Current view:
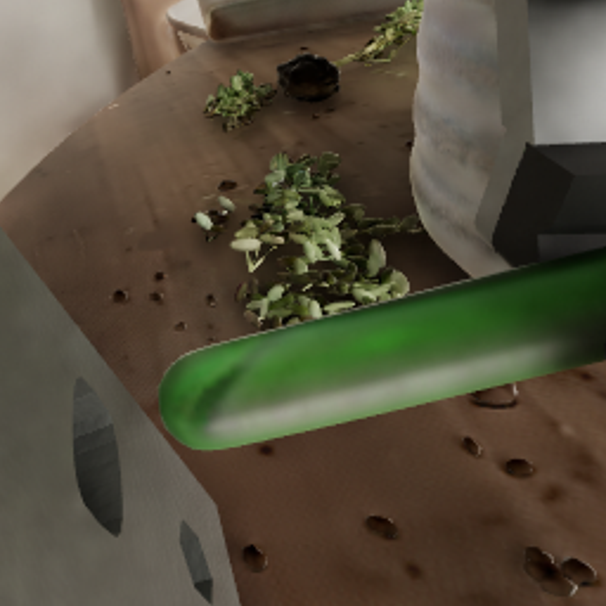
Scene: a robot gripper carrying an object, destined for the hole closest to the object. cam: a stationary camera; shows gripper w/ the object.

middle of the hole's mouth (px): (97, 450)
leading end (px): (162, 407)
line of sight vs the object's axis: 80°
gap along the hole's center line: 8 mm
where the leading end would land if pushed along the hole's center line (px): (113, 426)
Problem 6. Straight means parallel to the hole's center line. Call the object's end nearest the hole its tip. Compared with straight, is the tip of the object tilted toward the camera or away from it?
The tip is tilted 3° toward the camera.
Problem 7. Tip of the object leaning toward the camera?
Yes
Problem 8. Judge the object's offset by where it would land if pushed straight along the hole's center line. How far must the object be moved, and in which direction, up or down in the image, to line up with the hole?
2 mm down
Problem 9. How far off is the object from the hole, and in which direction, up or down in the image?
2 mm up
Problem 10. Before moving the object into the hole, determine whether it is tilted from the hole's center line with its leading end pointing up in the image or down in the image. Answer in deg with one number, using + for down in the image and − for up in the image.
-8
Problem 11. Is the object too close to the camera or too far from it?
Too far
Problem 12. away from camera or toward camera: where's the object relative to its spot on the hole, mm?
away from camera, 9 mm
